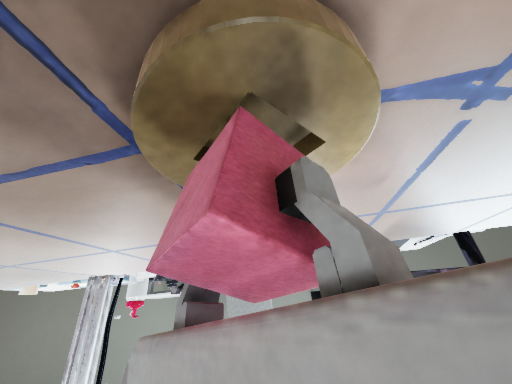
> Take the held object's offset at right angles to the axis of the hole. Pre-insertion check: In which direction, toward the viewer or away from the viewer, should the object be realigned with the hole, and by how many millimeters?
Away from the viewer, 3.6 mm
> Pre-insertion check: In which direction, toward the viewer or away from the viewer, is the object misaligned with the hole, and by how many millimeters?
Toward the viewer, 3.6 mm
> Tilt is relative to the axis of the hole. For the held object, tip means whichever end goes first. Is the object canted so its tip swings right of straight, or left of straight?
Right
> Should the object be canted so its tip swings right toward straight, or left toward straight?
Left
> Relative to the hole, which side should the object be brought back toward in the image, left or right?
Right
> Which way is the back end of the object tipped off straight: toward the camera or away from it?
The back end is tipped toward the camera.
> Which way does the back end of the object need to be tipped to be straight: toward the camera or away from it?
The back end needs to be tipped away from the camera.
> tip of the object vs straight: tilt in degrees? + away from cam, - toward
+15°
